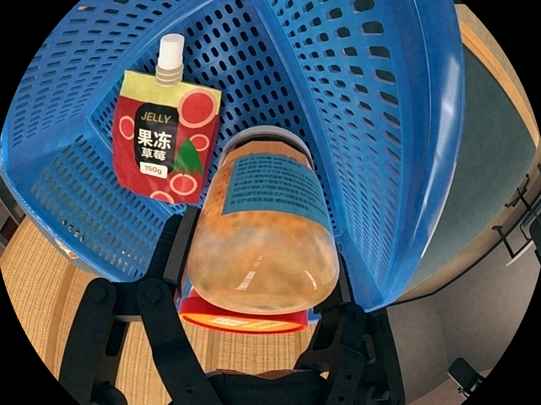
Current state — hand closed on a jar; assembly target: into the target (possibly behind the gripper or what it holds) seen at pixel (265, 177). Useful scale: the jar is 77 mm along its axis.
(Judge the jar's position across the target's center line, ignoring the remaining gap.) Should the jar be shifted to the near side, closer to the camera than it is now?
No
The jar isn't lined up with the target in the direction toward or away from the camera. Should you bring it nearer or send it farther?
Farther
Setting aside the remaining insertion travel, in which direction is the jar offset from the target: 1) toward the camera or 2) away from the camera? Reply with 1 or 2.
1
